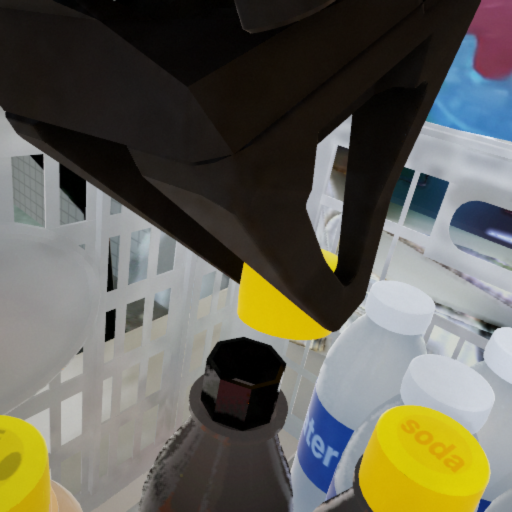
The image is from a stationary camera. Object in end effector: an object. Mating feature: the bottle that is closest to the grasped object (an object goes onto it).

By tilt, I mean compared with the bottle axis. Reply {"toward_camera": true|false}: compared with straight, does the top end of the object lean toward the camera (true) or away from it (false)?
{"toward_camera": false}
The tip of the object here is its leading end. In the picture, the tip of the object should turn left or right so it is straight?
left
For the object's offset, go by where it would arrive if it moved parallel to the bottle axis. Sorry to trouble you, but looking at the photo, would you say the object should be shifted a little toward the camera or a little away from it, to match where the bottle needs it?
toward
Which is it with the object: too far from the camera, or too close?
Too far from the camera, 5.1 mm.
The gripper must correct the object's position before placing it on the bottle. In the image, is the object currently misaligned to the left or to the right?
To the right
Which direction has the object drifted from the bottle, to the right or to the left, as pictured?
It has drifted to the right.
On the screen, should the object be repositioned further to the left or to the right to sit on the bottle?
It should be repositioned further to the left.
